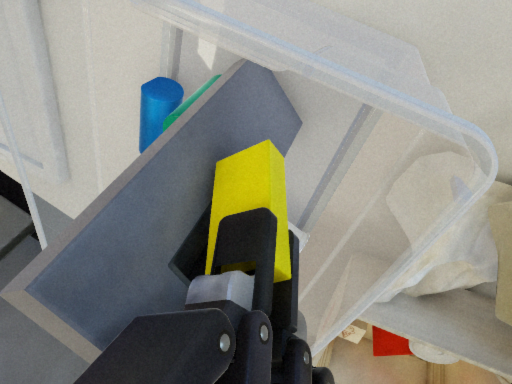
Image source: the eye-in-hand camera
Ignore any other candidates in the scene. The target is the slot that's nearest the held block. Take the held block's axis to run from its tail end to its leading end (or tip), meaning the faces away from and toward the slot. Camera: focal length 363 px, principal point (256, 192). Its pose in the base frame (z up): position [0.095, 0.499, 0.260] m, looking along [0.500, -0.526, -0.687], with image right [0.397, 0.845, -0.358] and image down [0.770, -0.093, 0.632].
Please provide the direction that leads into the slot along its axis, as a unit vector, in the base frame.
[0.18, -0.98, 0.00]
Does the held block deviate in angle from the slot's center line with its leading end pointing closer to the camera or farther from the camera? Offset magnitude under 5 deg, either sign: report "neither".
Closer
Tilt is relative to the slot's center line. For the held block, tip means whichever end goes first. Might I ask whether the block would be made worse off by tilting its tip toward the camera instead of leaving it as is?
Yes
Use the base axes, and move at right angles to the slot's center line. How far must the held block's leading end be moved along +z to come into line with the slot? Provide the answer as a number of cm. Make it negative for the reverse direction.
-0.59
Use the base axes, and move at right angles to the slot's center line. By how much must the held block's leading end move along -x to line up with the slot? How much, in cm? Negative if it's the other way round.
-0.38
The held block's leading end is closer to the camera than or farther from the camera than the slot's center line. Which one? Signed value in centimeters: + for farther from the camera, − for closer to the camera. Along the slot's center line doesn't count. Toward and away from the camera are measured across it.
-0.70
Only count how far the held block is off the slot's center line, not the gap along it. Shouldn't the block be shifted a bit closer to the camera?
No
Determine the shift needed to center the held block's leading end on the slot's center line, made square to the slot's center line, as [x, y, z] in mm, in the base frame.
[3.8, 0.7, -5.9]
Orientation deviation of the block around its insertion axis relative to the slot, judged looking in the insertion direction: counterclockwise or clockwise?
counterclockwise
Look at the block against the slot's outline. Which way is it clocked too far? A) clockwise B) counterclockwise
B
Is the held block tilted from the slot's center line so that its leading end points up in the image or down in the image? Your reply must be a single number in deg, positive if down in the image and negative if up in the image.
4
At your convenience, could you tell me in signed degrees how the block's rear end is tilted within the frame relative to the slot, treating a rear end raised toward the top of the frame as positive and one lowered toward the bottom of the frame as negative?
+4°
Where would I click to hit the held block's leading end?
(220, 222)
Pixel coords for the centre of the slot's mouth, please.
(221, 222)
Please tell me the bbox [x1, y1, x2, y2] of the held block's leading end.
[203, 161, 233, 295]
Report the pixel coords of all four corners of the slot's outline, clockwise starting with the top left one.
(237, 165), (257, 193), (201, 293), (171, 262)
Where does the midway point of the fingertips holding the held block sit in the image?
(259, 228)
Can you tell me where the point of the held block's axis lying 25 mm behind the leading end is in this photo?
(271, 205)
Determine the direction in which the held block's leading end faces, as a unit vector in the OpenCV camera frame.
[-0.85, 0.32, 0.42]
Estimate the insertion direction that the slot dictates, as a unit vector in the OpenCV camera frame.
[-0.76, 0.23, 0.61]
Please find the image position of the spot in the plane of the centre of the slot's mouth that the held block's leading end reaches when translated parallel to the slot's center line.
(210, 225)
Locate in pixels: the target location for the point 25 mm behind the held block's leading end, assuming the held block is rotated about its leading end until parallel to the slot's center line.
(265, 211)
